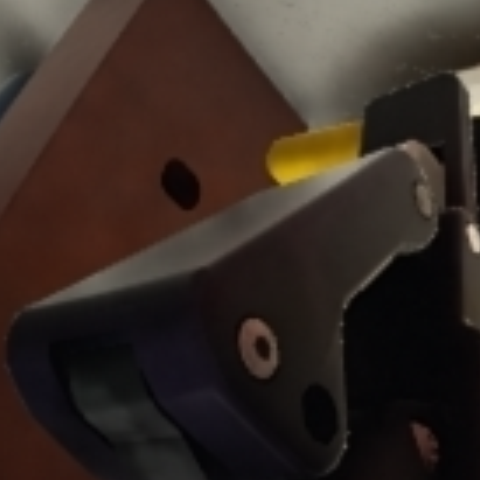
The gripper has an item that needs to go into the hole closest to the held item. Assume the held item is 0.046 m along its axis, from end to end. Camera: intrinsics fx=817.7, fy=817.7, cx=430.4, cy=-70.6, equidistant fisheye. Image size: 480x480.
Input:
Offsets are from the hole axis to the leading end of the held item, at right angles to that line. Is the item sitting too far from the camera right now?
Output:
Yes

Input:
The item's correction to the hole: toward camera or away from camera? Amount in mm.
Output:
Toward camera, 4.5 mm.

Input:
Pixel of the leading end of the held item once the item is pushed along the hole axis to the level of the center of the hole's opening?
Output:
(194,181)

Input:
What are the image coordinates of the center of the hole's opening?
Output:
(181,184)

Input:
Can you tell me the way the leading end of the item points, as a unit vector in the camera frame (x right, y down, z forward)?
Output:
[-0.87, 0.31, 0.37]

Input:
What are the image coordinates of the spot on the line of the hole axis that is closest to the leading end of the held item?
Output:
(265,170)

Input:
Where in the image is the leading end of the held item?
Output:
(277,167)

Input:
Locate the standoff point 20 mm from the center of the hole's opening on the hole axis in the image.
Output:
(241,174)
